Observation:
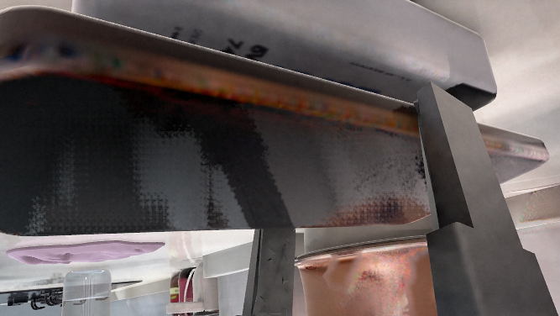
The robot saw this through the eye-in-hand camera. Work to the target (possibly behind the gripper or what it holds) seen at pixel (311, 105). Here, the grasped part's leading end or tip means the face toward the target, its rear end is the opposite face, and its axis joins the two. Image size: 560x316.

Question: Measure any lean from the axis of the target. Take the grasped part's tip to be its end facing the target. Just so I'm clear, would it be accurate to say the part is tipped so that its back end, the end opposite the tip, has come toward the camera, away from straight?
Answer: Yes

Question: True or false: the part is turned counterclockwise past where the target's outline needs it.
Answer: False

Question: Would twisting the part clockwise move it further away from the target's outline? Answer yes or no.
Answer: Yes

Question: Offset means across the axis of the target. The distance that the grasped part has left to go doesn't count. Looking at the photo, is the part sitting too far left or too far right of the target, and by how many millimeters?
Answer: Too far right, 1.7 mm

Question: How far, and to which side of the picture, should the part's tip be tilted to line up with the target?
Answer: 5° to the right

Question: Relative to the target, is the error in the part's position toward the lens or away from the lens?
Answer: Toward the lens
